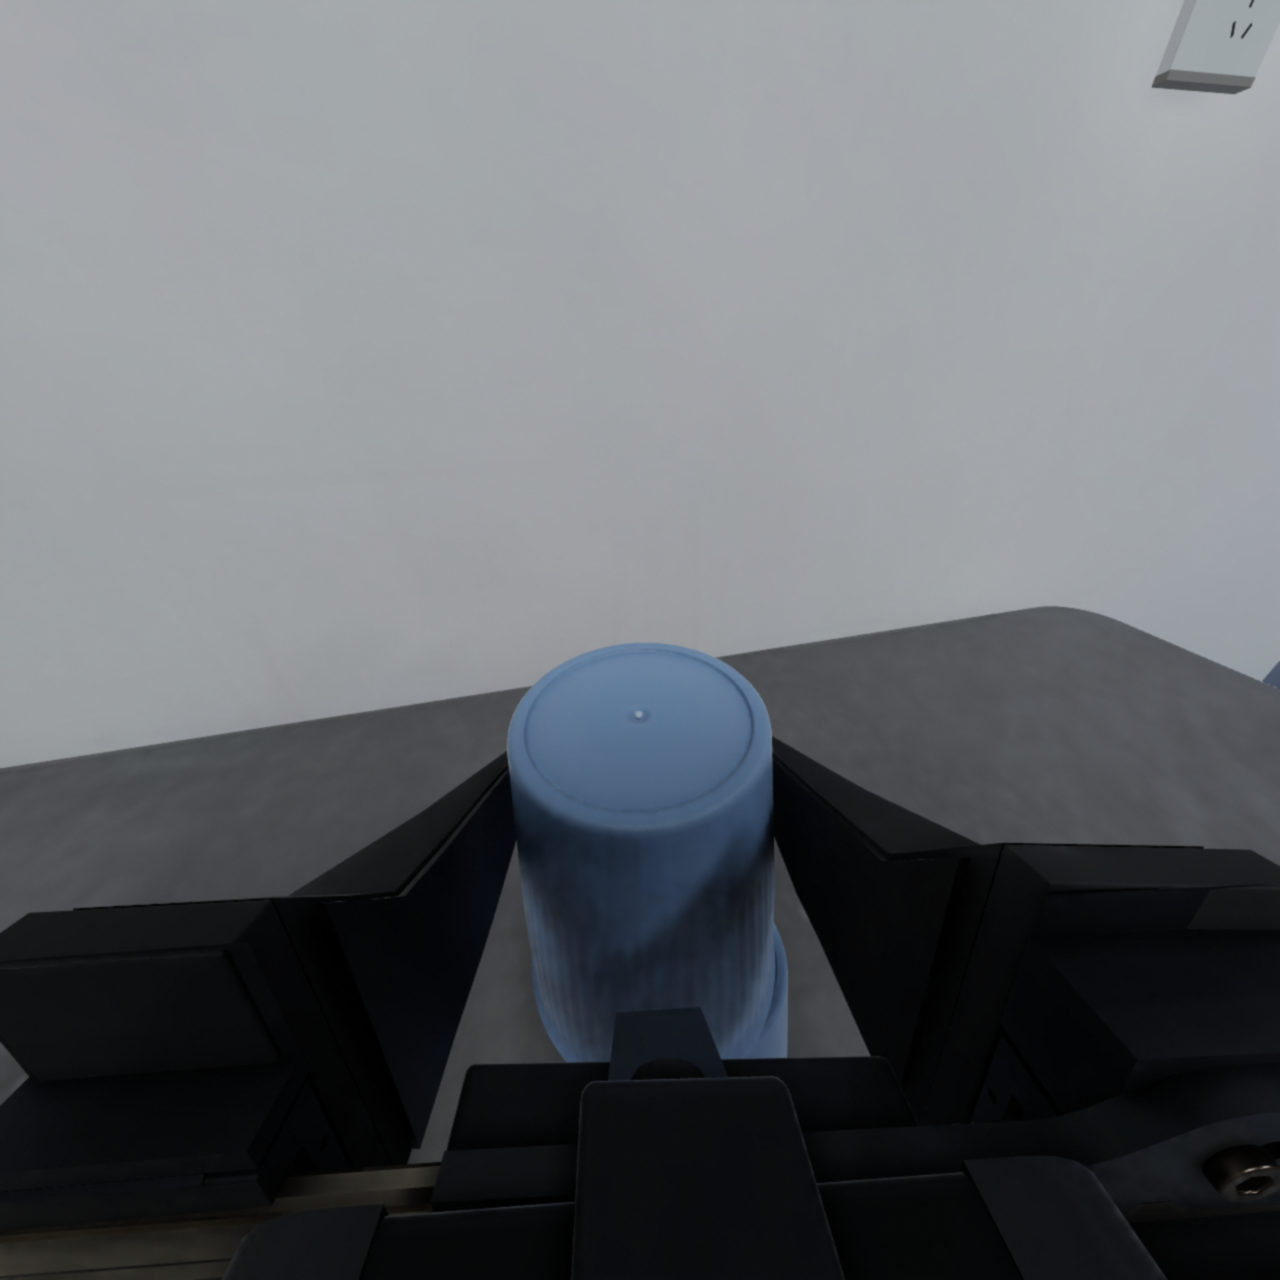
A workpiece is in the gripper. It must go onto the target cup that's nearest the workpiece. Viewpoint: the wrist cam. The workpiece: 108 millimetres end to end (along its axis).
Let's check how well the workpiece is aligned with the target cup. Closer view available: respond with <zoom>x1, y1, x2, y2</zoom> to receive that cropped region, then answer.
<zoom>390, 630, 1020, 1260</zoom>
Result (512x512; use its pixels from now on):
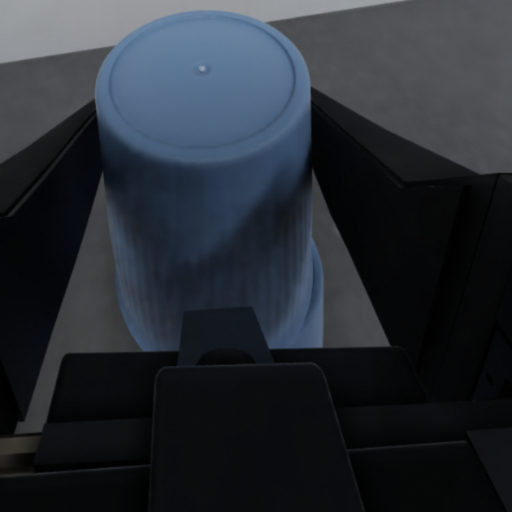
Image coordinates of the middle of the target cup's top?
(258, 259)
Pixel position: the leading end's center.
(213, 248)
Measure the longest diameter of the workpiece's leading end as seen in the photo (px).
226 px
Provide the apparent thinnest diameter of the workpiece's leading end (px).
196 px
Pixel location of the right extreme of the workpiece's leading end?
(311, 257)
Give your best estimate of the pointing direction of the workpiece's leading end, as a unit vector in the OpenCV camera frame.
[0.04, 0.83, 0.56]
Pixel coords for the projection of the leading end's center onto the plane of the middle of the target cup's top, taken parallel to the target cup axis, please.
(213, 261)
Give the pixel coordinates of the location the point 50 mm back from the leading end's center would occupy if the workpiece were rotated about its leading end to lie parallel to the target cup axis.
(209, 179)
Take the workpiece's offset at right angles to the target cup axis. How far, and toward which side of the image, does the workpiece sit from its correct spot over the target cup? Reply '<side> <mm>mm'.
left 20.2mm
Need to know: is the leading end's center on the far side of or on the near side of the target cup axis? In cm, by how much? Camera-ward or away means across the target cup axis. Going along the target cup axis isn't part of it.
Near side, 0.26 cm
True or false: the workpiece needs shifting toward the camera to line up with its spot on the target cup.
False
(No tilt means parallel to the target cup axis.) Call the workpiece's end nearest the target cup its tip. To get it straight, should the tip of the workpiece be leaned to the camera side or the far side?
Lean it 2° to the camera side.
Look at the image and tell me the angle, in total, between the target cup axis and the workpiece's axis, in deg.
2°
